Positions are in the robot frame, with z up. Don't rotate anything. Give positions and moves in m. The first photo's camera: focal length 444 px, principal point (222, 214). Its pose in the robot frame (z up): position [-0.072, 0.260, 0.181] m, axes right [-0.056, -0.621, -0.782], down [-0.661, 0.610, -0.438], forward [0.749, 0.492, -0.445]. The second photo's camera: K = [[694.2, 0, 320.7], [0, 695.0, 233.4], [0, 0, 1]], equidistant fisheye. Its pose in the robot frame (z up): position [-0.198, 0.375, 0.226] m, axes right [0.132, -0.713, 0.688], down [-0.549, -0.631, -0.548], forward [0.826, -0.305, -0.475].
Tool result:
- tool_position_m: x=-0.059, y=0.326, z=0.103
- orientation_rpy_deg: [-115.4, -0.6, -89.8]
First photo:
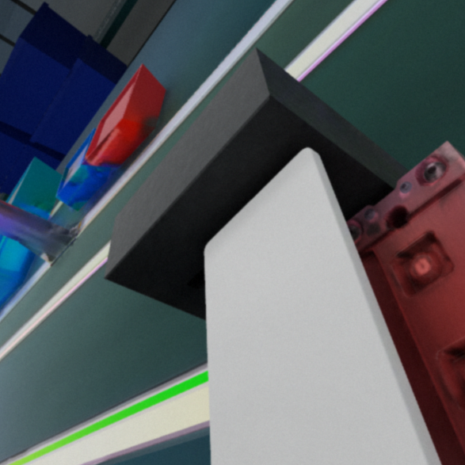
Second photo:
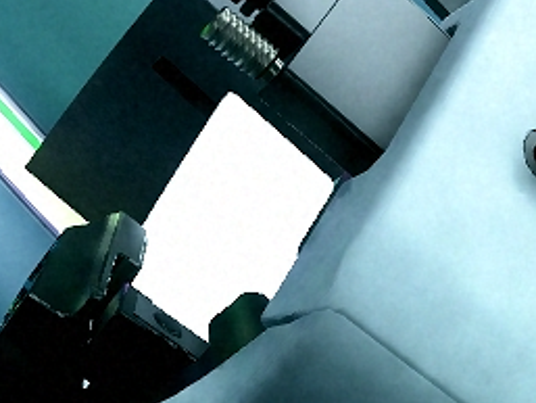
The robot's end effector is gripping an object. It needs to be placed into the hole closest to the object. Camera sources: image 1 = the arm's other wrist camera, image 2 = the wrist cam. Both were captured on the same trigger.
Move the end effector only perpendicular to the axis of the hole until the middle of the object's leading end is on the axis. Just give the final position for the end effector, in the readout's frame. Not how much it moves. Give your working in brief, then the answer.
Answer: Now at x=-0.059, y=0.326, z=0.103
Move by x=0.000, y=0.028, z=-0.015
x: -0.059 + 0.000 = -0.059
y: 0.326 + 0.028 = 0.354
z: 0.103 - 0.015 = 0.088
Answer: x=-0.059, y=0.354, z=0.088
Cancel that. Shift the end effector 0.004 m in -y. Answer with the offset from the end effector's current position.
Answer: x=0.000, y=-0.004, z=0.000
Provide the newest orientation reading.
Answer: [-115.4, -0.6, -89.8]
